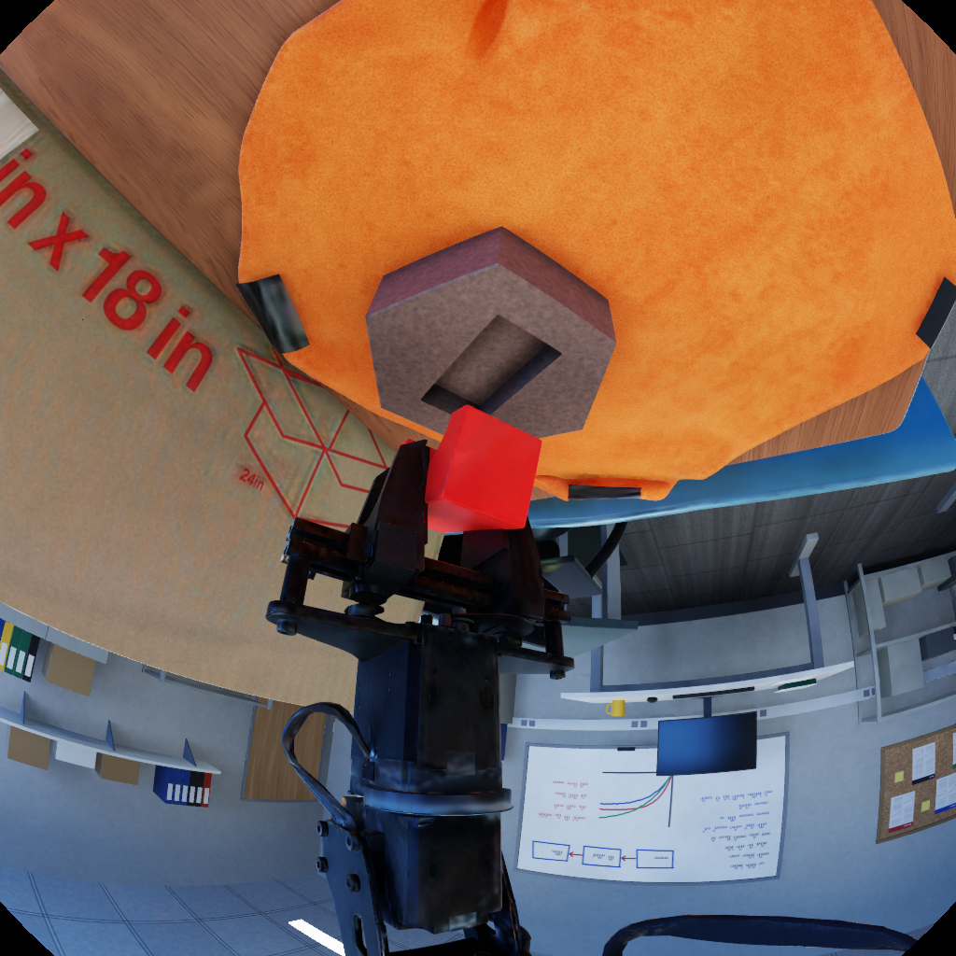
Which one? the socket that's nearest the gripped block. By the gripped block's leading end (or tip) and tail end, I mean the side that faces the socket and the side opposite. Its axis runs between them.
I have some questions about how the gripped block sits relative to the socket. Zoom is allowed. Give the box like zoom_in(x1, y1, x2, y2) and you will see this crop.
zoom_in(270, 190, 650, 570)
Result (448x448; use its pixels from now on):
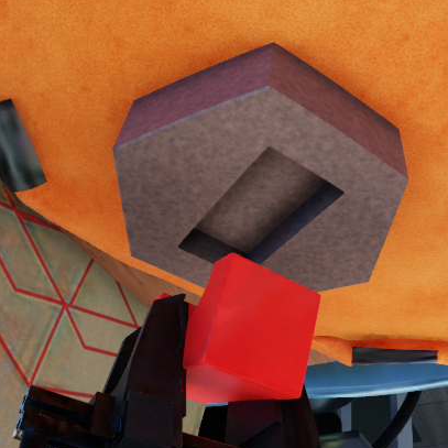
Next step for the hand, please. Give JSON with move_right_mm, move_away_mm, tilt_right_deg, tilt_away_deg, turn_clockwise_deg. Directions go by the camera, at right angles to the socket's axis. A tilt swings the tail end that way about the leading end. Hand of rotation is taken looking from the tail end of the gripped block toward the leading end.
{"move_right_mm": 5.7, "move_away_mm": -1.9, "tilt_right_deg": 7, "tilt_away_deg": -15, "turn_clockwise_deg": 0}
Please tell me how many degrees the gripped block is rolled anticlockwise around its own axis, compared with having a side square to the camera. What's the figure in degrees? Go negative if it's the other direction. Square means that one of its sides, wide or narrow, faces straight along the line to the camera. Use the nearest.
-24
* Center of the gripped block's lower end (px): [227, 295]
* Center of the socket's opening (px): [254, 220]
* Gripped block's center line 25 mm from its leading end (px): [206, 373]
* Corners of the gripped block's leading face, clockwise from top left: [152, 297], [232, 250], [323, 294], [223, 326]
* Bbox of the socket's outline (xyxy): [176, 145, 345, 278]
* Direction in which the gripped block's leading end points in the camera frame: [0.23, -0.93, 0.28]
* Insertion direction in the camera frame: [0.09, -0.85, 0.51]
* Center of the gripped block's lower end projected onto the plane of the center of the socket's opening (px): [237, 222]
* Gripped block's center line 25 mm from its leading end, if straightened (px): [217, 368]
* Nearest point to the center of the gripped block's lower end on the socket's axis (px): [246, 294]
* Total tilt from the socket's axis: 16 degrees
